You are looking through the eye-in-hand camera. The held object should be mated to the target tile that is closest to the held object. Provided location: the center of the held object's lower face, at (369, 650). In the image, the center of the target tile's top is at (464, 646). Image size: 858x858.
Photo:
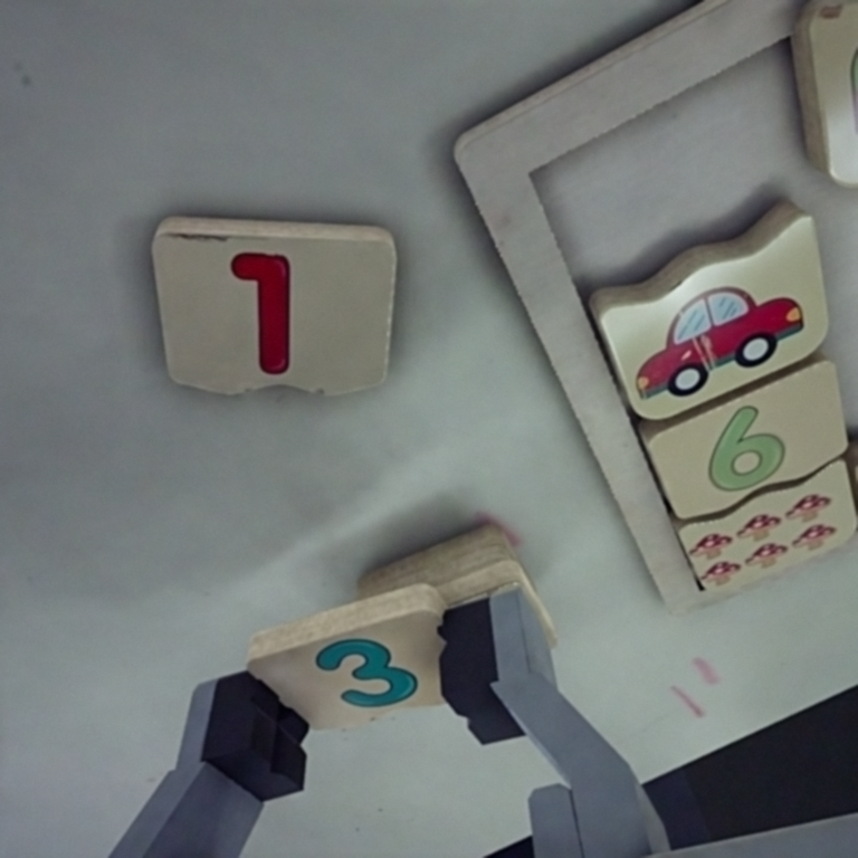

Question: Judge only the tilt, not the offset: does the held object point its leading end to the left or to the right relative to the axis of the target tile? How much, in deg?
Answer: Right, 5°
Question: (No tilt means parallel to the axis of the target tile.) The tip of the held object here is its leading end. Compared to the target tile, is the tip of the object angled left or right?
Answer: Right.
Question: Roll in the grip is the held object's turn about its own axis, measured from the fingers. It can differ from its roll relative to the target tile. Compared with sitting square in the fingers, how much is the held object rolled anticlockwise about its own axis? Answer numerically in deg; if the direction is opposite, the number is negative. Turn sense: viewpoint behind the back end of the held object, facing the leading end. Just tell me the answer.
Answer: -1
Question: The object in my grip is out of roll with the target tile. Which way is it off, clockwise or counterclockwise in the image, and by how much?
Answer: Clockwise, by 2°.
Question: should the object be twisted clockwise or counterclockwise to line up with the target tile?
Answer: counterclockwise
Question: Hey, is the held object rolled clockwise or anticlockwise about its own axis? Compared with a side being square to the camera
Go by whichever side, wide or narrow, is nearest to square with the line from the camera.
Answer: Anticlockwise
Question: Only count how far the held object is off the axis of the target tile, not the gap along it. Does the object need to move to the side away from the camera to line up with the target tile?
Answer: Yes
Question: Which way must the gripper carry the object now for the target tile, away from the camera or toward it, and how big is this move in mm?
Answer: Away from the camera, 17.3 mm.
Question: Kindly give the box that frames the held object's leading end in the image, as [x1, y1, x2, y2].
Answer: [244, 579, 486, 709]
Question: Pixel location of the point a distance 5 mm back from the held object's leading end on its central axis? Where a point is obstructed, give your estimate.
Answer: (369, 674)
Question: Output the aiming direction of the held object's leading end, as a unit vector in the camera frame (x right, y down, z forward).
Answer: [-0.04, -0.64, 0.77]
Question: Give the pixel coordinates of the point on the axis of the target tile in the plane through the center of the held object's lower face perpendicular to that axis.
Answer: (472, 687)
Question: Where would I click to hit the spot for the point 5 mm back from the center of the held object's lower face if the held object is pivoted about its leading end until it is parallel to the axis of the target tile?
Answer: (371, 674)
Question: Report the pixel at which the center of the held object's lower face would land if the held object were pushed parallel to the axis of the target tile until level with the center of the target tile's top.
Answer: (366, 607)
